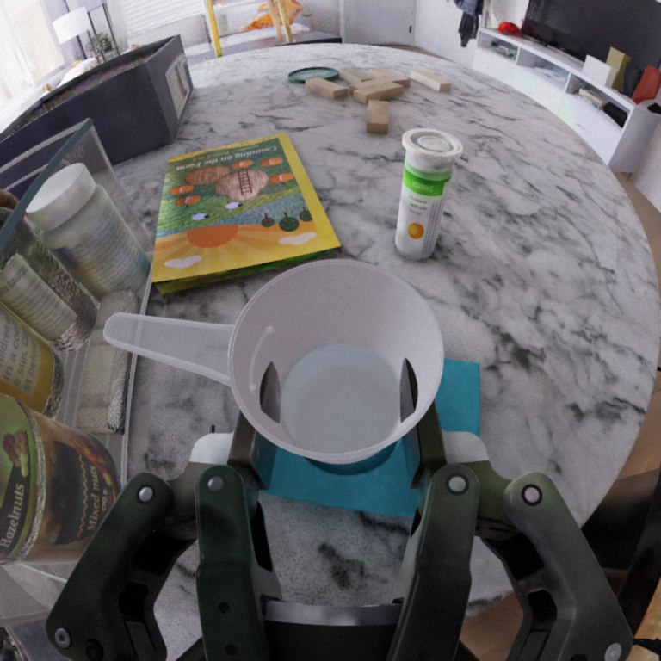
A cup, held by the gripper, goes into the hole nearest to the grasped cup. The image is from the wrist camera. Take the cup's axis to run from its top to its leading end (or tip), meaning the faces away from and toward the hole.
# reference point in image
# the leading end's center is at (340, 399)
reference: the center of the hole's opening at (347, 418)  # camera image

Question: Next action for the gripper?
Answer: Swing the cup's top 5° toward the top of the picture, pivoting on its leading end. Shift the cup 3 mm right. Then guide it straight in.

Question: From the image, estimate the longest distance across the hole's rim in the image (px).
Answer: 115 px

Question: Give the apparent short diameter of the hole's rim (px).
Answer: 109 px

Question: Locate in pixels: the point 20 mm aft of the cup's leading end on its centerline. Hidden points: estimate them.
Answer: (338, 383)

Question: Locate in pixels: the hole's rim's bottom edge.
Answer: (348, 475)

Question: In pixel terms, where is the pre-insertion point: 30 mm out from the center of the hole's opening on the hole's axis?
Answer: (348, 395)

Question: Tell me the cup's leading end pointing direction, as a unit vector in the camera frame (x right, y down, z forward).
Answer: [0.06, 0.42, 0.90]

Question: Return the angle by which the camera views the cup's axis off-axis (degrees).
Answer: 13°

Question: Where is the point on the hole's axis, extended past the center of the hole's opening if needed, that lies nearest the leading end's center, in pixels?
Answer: (348, 396)

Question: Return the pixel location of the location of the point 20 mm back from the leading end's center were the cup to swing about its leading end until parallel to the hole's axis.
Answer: (339, 378)

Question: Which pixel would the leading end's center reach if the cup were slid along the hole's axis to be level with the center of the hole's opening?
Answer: (341, 420)
